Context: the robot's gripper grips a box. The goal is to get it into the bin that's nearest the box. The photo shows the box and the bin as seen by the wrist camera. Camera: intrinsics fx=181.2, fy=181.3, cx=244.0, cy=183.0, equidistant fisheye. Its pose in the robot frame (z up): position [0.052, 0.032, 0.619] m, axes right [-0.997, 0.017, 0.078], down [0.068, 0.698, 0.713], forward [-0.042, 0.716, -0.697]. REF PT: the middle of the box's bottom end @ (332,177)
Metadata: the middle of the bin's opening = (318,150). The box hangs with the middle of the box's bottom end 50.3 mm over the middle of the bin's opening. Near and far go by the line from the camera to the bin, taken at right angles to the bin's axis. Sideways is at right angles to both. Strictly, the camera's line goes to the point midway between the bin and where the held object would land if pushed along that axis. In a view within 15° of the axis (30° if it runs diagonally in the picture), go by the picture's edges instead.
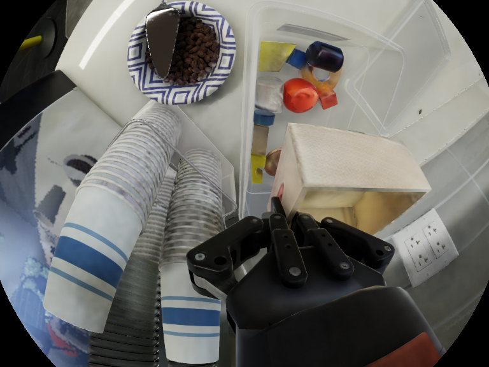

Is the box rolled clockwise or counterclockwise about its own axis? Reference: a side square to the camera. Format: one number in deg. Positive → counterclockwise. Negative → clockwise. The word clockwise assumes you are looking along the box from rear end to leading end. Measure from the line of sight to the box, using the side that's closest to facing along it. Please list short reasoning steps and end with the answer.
Across its leading end, its midline runs from (275,175) to (375,179)
Square to the camera, that would run from (279,195) to (384,158)
So it's rolled about 35° clockwise
Answer: -35
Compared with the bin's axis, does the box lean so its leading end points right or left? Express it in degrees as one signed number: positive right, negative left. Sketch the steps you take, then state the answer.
Leading end at (332,177)
50 mm back along its center line: (344,217)
If it were straight, that would be at (351,213)
The difference has a component of 8.0 px left
At about 1.0 px/mm, that's 8.0 / 1.0 = 8.0 mm
Its rear end leans asin(8.0 / 50) = 9° that way, so its leading end points right
Answer: 9
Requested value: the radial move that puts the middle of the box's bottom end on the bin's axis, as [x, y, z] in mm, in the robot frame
[-2.8, 0.2, 0.0]
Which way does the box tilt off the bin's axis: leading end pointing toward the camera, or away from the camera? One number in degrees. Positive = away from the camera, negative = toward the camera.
-3
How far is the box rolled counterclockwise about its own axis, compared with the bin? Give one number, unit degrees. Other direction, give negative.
1
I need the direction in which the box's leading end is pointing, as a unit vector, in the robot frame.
[-0.09, -0.14, -0.99]
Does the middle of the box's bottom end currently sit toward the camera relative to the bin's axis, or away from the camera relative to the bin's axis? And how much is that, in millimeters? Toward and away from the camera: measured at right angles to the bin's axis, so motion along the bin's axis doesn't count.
Toward, 1.9 mm
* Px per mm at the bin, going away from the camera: 0.6
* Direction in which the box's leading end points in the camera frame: [0.01, -0.81, 0.59]
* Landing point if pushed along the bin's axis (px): (316,150)
